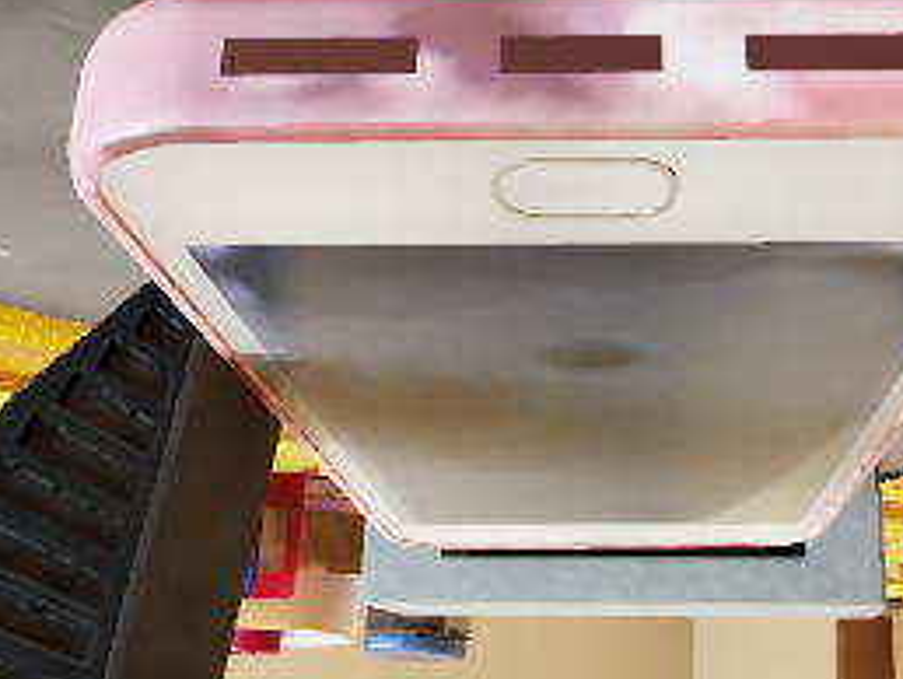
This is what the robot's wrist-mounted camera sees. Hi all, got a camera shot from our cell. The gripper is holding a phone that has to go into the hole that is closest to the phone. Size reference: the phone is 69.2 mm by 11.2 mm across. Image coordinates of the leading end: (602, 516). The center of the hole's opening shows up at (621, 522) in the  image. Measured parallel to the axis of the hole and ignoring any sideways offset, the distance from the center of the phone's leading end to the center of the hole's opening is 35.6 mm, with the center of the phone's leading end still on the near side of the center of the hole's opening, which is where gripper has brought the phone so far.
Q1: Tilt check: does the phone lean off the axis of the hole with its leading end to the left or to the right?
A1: Left

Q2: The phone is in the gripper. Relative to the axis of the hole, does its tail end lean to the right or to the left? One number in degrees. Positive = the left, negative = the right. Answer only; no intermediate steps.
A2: -7

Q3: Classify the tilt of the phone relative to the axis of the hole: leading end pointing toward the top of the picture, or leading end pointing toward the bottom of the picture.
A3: Down

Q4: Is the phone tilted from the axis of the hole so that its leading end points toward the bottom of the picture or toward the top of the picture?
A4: Down

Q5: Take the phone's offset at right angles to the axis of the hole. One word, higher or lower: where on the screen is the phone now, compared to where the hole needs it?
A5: lower

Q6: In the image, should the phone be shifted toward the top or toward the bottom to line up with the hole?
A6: Toward the top

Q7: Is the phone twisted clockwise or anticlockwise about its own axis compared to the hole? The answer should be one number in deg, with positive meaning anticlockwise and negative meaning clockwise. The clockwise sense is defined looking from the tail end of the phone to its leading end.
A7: 1

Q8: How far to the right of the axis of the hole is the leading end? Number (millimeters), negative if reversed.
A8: 0.8

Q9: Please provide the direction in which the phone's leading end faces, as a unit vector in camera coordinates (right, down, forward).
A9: [0.01, 0.37, 0.93]

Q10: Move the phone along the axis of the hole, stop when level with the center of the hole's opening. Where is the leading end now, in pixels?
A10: (625, 543)

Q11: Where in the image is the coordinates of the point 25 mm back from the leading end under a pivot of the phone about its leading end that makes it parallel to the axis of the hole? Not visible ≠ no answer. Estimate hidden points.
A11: (580, 491)

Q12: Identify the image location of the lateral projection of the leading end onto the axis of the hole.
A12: (597, 491)
